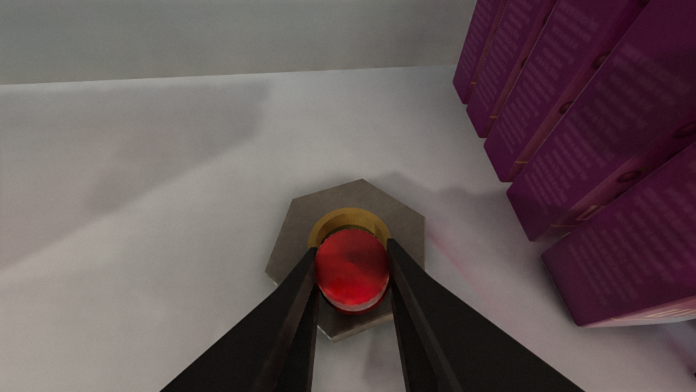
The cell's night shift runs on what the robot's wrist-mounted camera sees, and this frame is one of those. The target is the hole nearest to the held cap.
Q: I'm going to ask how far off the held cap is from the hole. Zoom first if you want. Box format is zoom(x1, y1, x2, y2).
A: zoom(230, 92, 530, 392)
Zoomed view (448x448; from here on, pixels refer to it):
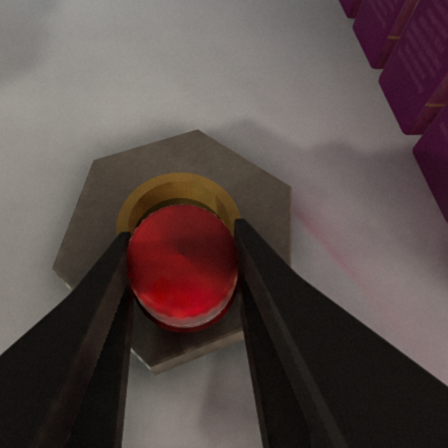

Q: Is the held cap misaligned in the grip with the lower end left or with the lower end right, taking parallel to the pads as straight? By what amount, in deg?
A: 0 deg

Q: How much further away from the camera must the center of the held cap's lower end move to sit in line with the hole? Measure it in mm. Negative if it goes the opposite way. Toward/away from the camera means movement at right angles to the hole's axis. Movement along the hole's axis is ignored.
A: 20

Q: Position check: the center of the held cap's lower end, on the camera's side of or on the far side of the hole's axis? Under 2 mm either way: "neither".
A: camera's side

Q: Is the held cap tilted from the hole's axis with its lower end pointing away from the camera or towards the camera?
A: away

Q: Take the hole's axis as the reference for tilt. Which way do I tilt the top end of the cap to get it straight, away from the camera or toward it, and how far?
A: Away from the camera, 7 degrees

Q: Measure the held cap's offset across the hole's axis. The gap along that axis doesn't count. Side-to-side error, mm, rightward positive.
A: 1 mm

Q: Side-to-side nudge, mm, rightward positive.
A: -1 mm

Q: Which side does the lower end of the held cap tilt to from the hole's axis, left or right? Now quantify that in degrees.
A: right, 1 deg
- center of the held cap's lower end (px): (184, 274)
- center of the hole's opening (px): (178, 224)
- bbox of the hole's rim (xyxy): [127, 181, 230, 275]
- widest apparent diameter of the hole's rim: 103 px
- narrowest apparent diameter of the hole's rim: 94 px
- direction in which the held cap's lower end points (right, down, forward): [0.04, 0.49, 0.87]
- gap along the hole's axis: 7 mm
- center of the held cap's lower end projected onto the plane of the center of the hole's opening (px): (184, 281)
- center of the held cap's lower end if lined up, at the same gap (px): (178, 215)
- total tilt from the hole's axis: 7 deg
